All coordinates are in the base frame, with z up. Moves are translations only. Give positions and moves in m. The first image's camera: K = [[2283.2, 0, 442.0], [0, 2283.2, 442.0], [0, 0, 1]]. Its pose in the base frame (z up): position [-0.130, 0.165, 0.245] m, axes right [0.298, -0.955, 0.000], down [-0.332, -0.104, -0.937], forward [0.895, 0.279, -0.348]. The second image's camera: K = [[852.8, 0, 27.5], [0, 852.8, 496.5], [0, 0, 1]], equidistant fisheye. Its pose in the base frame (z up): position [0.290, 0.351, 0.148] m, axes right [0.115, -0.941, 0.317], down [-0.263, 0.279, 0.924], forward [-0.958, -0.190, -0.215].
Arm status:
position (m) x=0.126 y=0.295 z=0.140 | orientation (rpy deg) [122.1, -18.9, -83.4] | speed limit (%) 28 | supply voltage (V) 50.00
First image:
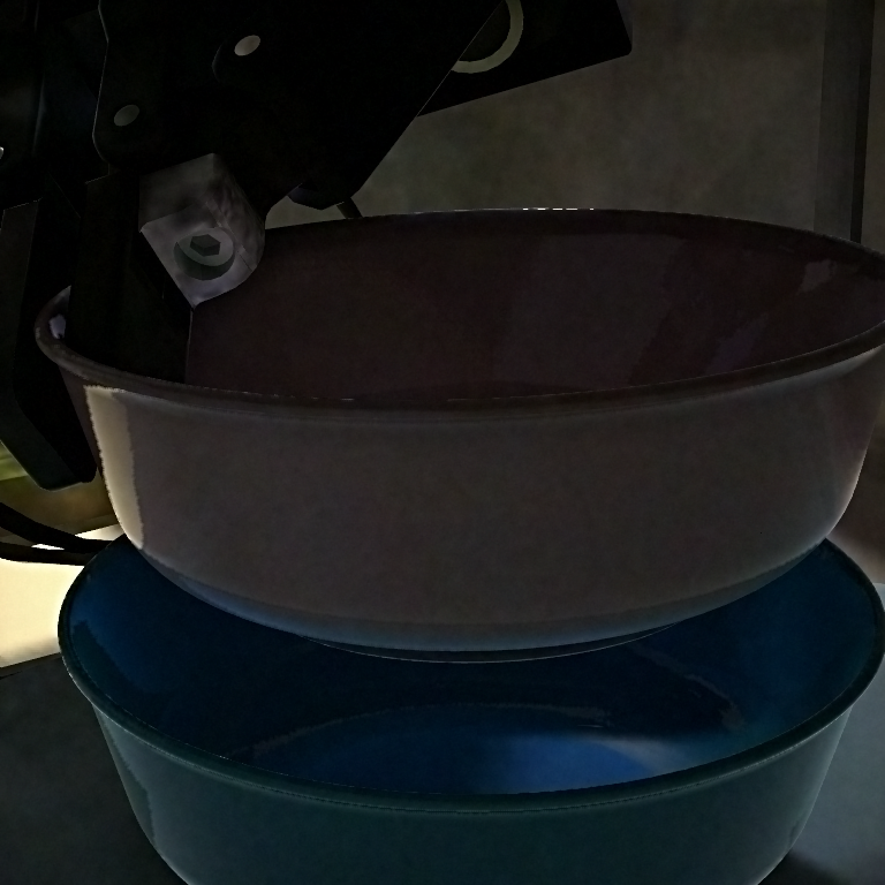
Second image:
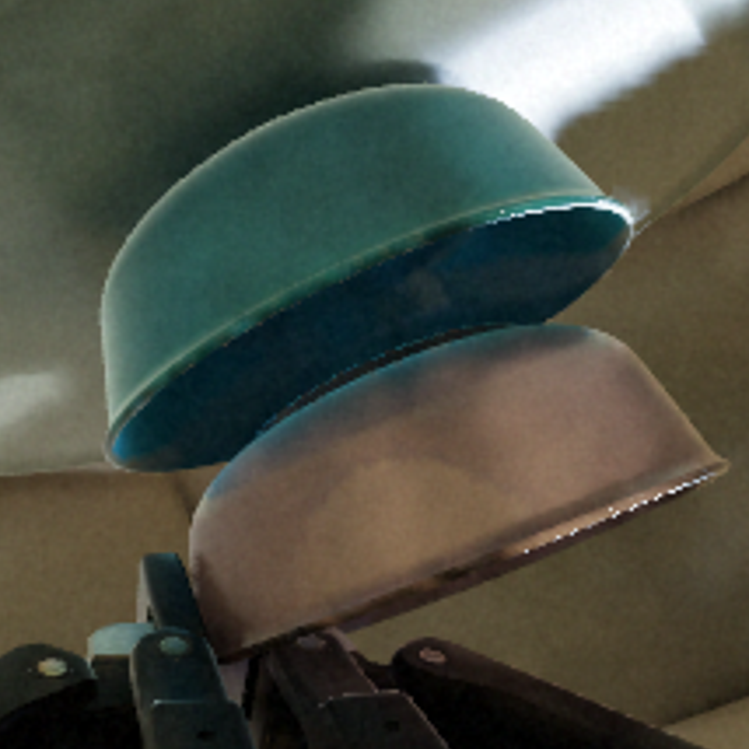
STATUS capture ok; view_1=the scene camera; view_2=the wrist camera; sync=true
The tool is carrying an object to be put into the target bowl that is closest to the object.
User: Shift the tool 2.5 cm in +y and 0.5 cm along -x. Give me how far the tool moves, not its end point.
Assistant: x=-0.005 y=0.025 z=0.000
